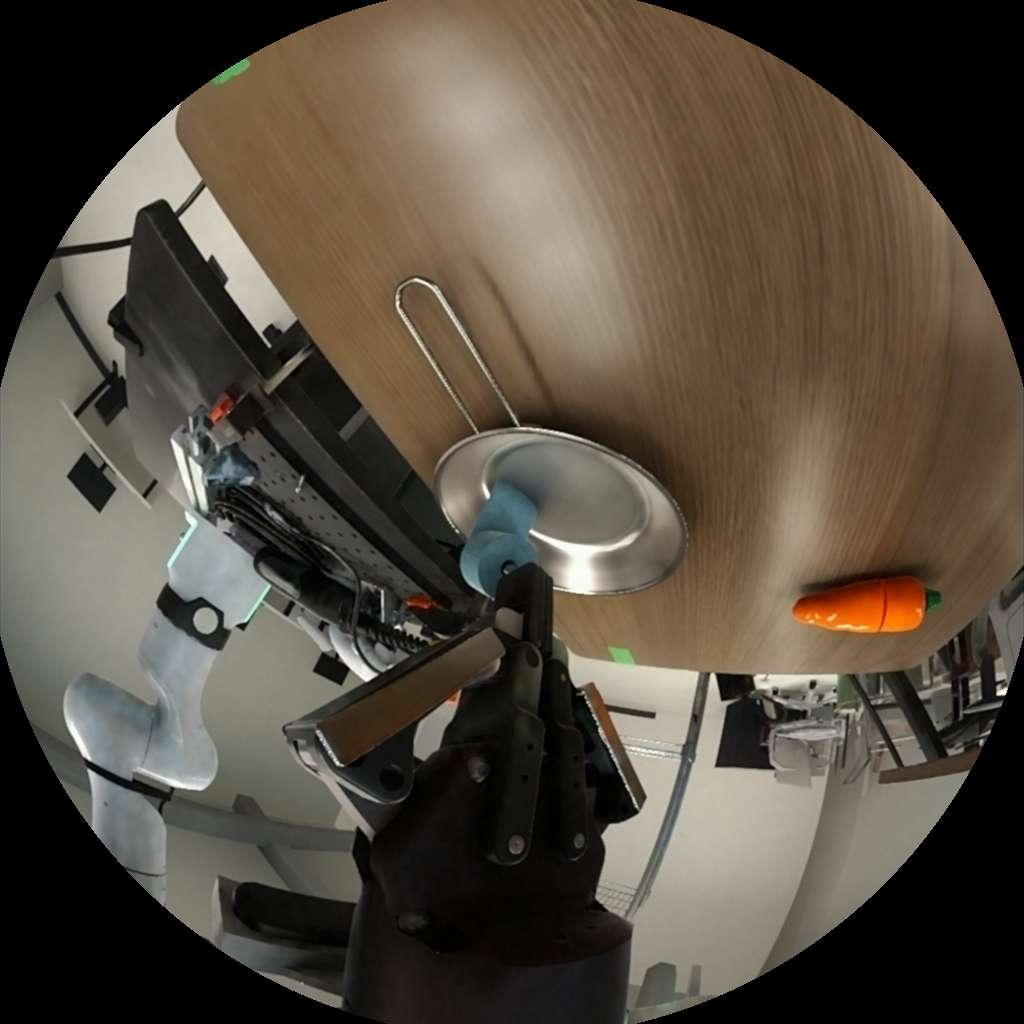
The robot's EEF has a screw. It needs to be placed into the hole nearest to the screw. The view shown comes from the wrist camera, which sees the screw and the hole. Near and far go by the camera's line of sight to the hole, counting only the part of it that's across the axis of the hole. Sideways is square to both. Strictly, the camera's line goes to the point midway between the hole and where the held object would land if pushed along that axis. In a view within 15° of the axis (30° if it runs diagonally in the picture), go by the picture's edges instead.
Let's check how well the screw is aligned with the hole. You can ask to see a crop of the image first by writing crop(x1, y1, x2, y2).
crop(450, 510, 550, 610)
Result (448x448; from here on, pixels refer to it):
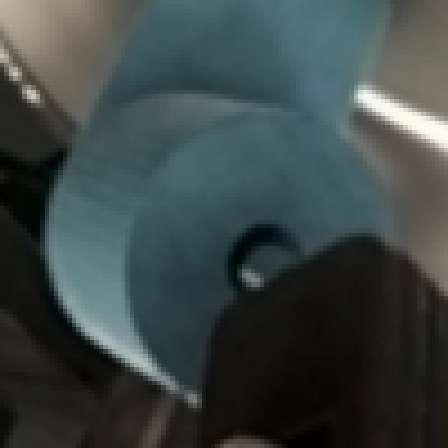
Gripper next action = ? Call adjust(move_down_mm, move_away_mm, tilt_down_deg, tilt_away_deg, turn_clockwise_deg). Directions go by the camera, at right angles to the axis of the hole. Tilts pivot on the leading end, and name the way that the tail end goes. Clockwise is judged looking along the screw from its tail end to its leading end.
adjust(-0.7, 1.9, -5, -1, 0)
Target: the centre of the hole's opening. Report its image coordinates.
[265, 264]
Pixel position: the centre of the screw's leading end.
[265, 270]
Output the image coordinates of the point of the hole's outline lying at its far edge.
[300, 277]
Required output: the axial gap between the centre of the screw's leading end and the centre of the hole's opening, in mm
4
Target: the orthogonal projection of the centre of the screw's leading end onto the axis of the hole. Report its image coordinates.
[282, 270]
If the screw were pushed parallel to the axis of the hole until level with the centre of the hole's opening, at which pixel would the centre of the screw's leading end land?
[248, 264]
